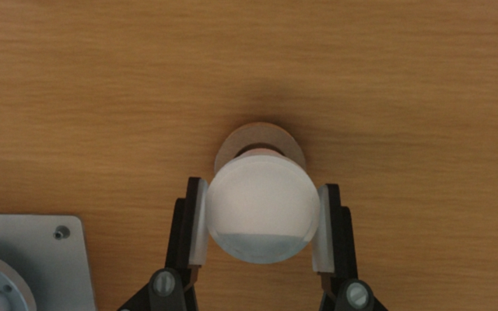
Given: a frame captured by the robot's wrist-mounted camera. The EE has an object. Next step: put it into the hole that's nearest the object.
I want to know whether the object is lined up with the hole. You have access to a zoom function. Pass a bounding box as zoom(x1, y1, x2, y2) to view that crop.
zoom(220, 110, 350, 240)
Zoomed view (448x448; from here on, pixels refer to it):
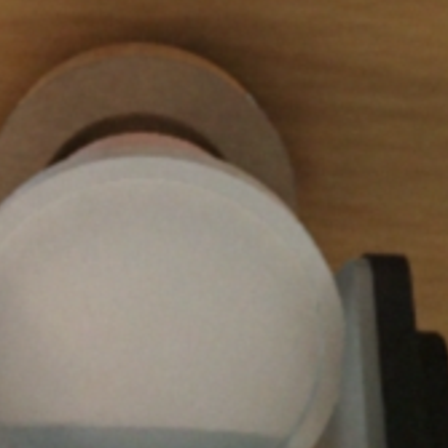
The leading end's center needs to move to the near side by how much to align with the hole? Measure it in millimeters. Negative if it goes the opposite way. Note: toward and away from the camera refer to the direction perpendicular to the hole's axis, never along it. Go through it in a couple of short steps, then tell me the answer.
Leading end at [140, 243], hole at [137, 212]
Gap along the axis ≈ 34.5 mm
Pushed straight in, it lands at [138, 195]
Its miss has a component of 17.7 px to the near side
Scale that way ≈ 4.06 px/mm
Offset = 17.7 / 4.06 = 4.4 mm
Answer: -4.4
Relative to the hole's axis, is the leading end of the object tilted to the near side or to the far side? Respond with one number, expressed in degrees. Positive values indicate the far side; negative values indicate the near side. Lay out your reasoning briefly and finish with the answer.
Leading end at [140, 243]
50 mm back along its center line: [142, 351]
If it were straight, that would be at [146, 359]
The difference has a component of 8.1 px to the near side
At about 6.54 px/mm, that's 8.1 / 6.54 = 1.2 mm
Its back end leans asin(1.2 / 50) = 1° that way, so its leading end points to the far side
Answer: +1
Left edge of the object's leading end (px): [28, 247]
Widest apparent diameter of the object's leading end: 226 px
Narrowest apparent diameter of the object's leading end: 214 px
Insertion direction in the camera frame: [0.03, -0.23, 0.97]
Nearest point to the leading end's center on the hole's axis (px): [139, 264]
